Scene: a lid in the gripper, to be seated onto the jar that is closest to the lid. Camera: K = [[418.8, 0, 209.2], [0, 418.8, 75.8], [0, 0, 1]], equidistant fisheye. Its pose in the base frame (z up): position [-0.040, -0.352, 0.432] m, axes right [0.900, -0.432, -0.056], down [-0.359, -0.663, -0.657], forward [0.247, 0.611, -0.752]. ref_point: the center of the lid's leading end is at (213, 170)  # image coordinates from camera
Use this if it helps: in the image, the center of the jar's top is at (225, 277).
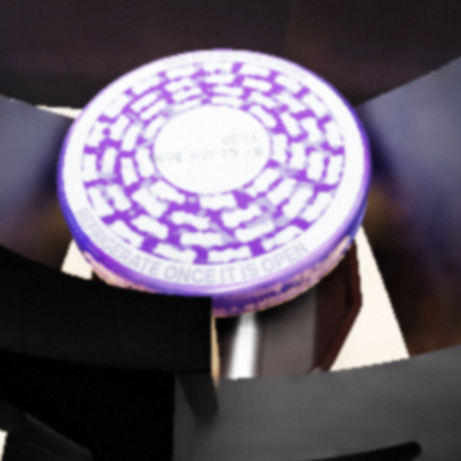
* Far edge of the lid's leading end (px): (204, 74)
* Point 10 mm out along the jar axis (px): (223, 265)
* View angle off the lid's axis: 38 degrees
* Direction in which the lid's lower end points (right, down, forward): [0.07, 0.77, 0.63]

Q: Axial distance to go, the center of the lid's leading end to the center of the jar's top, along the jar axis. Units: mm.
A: Hard to tell when looking along the axis: roughly 4 to 15 mm. A look from the side would help.
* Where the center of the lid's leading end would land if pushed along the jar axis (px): (215, 186)
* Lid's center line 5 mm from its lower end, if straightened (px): (212, 158)

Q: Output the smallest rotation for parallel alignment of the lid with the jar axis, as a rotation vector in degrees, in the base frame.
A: [9, -3, 0]

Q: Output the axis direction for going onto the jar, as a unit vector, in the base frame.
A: [0.00, 0.00, -1.00]

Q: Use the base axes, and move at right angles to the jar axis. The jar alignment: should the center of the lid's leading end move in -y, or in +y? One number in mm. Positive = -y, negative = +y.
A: 21

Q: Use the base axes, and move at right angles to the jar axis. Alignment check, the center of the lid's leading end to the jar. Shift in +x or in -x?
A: -x

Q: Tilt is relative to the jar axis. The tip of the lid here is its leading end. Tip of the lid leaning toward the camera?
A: Yes

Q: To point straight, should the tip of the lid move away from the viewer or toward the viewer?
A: away

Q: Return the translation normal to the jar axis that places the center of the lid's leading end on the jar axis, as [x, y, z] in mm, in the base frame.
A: [-7.8, -20.6, 0.0]

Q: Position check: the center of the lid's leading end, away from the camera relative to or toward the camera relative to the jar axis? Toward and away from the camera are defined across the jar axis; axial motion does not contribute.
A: Away

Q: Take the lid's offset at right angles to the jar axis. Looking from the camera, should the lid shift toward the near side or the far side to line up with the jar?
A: Near side
